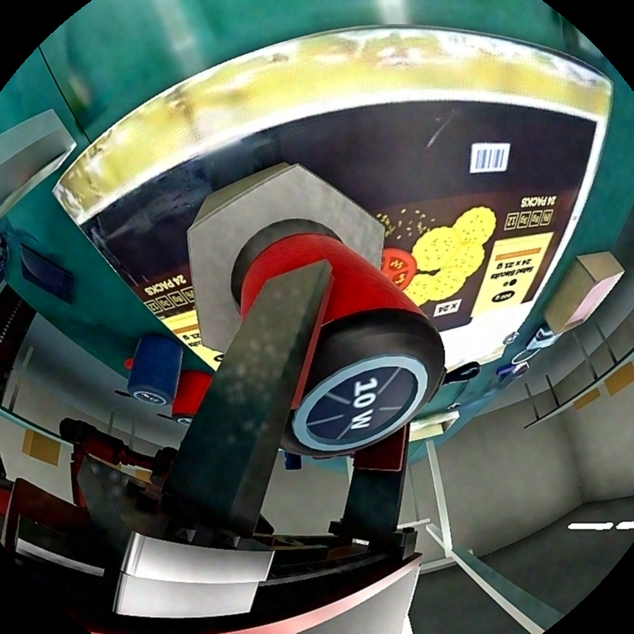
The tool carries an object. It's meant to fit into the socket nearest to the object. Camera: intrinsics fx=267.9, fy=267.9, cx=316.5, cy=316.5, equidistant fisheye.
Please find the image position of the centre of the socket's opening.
[295, 282]
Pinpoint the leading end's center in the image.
[303, 292]
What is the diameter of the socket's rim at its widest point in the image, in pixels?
126
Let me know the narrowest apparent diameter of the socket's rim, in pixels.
114
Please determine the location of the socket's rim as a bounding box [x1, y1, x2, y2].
[231, 219, 353, 338]
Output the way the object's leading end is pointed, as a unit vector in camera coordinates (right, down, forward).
[-0.27, -0.53, 0.80]
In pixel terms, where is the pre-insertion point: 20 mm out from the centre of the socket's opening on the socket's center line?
[306, 293]
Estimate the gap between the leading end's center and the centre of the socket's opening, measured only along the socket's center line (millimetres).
7.2
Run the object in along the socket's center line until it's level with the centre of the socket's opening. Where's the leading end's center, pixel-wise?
[300, 288]
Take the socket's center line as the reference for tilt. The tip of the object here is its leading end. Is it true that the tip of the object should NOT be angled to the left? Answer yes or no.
no
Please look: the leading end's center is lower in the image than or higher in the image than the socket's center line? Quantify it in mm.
4.3 mm lower
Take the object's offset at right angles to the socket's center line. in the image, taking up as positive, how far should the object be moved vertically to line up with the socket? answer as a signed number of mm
+4.3 mm
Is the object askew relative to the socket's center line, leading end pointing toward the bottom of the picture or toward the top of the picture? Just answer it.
up
